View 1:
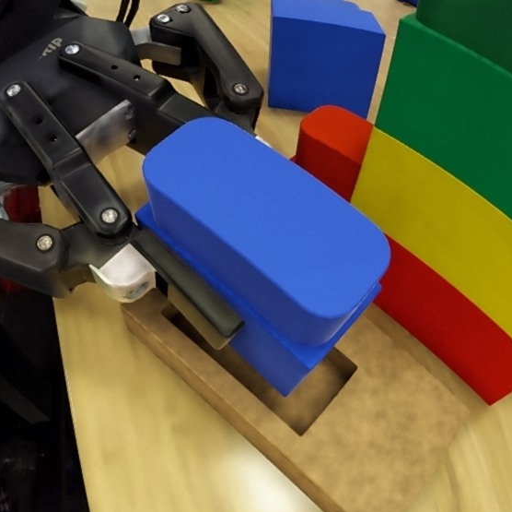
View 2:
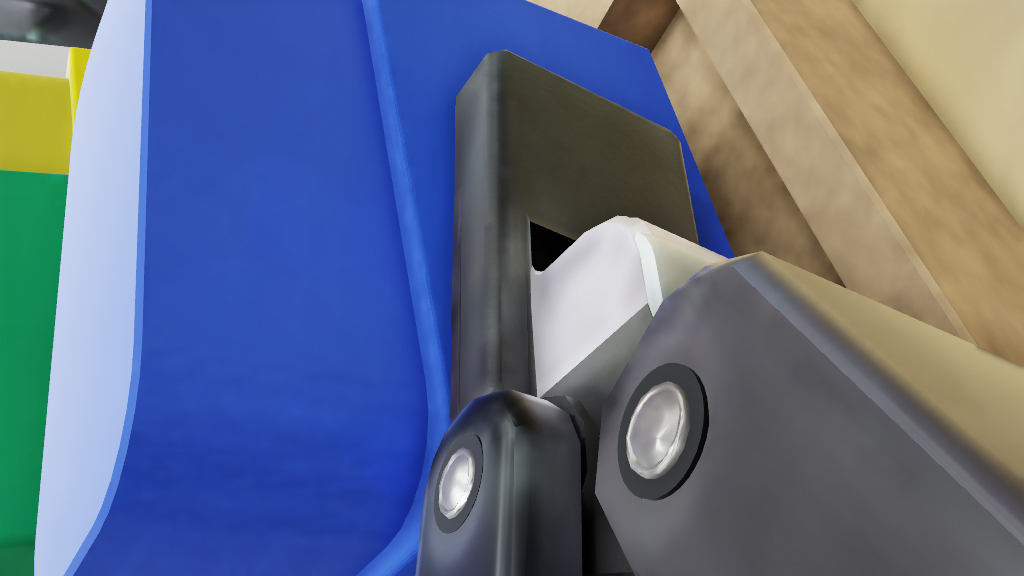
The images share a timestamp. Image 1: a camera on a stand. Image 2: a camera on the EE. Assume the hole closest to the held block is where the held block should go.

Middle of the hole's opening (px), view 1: [259, 339]
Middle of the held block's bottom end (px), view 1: [247, 301]
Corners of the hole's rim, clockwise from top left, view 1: [159, 312], [221, 258], [359, 367], [300, 437]
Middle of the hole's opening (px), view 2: [673, 232]
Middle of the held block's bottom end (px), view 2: [640, 331]
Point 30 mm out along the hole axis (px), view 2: [442, 217]
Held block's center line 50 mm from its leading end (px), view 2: [195, 240]
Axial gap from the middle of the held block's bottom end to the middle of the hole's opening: 6.3 mm
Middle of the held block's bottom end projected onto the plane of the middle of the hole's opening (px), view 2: [684, 331]
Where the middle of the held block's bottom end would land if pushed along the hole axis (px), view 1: [246, 310]

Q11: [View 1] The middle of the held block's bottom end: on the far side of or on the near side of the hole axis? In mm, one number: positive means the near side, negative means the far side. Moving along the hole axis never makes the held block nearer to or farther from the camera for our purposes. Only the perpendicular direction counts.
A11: -9.8

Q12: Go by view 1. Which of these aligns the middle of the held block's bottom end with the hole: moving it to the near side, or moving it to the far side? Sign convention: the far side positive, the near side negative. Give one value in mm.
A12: -9.8

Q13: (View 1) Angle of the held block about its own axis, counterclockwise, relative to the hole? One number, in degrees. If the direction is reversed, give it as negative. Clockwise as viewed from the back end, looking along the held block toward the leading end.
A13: -1

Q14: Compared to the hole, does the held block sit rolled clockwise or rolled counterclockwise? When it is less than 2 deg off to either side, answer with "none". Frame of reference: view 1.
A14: none

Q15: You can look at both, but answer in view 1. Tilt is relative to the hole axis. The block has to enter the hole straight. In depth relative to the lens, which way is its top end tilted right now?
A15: Toward the lens

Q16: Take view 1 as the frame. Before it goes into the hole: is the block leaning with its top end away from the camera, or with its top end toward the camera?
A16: toward

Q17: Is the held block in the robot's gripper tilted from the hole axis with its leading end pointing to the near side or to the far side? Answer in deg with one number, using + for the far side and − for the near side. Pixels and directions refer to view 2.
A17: 3

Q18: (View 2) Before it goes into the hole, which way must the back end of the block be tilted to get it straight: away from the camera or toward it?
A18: The back end must be tilted 3° away from the camera.

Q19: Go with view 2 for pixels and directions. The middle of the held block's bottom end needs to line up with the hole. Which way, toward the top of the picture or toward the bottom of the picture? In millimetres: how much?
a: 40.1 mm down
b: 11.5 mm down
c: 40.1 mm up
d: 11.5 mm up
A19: d
